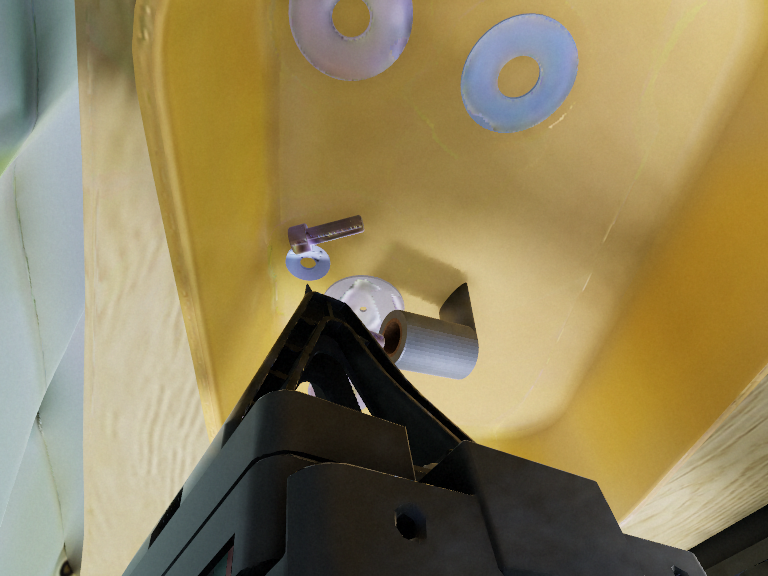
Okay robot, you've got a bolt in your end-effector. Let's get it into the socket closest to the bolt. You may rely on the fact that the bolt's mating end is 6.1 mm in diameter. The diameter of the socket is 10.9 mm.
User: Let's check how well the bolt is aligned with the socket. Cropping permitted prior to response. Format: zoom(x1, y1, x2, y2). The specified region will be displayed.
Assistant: zoom(350, 290, 460, 400)
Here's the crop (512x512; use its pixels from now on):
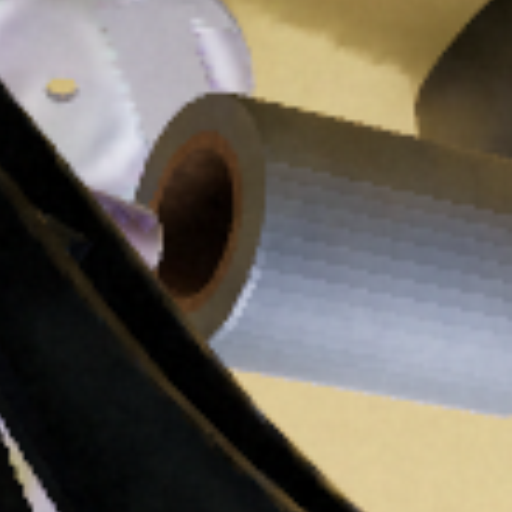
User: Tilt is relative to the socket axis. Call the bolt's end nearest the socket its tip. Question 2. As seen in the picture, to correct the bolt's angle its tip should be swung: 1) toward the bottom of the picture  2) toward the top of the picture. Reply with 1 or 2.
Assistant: 2
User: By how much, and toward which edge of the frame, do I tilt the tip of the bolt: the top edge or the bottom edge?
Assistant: 6.9° toward the top edge
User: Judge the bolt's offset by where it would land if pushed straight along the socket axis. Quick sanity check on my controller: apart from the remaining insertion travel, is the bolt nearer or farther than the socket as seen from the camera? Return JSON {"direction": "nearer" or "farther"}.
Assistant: {"direction": "nearer"}
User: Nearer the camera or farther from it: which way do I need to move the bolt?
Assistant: Farther from it.
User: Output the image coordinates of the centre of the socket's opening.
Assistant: (192, 222)
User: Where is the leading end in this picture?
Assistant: (141, 254)
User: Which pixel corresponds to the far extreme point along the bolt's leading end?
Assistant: (120, 249)
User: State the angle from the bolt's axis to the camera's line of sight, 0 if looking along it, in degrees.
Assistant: 61.3 degrees
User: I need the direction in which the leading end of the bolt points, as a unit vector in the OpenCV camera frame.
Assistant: [0.83, 0.34, 0.45]
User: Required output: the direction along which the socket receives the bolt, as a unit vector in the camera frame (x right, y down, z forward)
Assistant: [0.86, 0.22, 0.46]
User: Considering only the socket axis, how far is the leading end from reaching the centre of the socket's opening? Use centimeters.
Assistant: 0.72 cm
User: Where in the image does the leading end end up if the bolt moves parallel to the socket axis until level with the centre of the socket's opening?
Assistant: (231, 272)
